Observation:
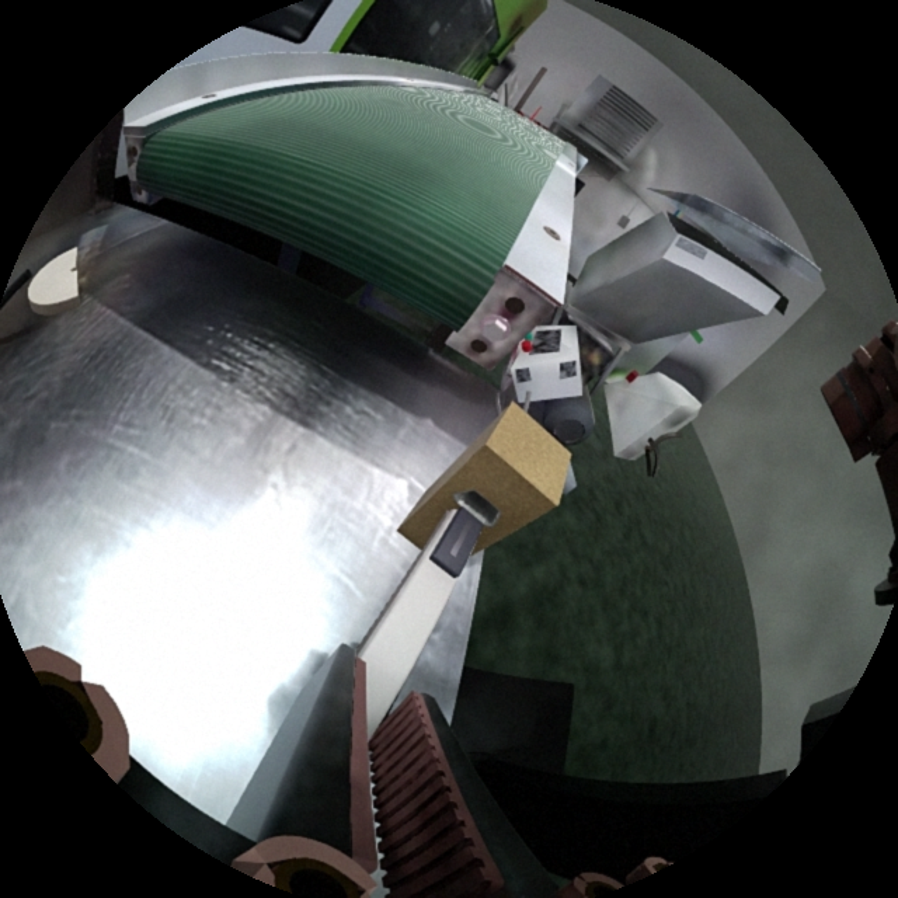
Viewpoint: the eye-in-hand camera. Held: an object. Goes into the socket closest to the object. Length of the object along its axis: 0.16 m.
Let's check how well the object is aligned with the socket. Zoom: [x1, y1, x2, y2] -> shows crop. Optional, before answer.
[330, 440, 560, 670]
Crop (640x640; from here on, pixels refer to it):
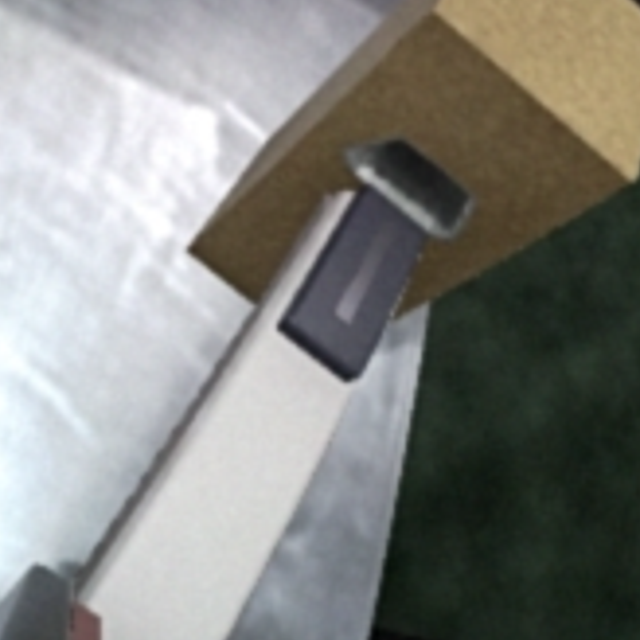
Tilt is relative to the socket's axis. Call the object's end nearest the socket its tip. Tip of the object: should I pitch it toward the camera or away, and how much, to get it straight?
Toward, 7°
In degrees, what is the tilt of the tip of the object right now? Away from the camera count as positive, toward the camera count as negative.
+7°
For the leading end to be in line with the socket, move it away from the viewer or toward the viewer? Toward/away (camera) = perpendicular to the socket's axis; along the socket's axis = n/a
Toward
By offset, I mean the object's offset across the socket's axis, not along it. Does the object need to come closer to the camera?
Yes.
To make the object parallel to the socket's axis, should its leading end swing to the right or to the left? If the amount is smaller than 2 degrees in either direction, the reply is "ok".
ok
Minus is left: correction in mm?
1.7 mm
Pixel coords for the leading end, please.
(381, 218)
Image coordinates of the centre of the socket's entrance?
(413, 185)
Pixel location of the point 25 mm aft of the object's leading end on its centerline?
(313, 343)
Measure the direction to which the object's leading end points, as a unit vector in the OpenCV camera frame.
[0.37, -0.46, 0.80]
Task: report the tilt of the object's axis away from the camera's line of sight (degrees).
45
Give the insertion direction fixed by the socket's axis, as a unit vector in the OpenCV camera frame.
[0.42, -0.55, 0.72]
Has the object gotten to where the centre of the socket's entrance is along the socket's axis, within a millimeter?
No
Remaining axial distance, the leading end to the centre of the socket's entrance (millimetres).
4.0 mm
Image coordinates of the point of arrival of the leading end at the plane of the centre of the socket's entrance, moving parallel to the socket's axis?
(392, 199)
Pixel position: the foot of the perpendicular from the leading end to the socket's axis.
(402, 204)
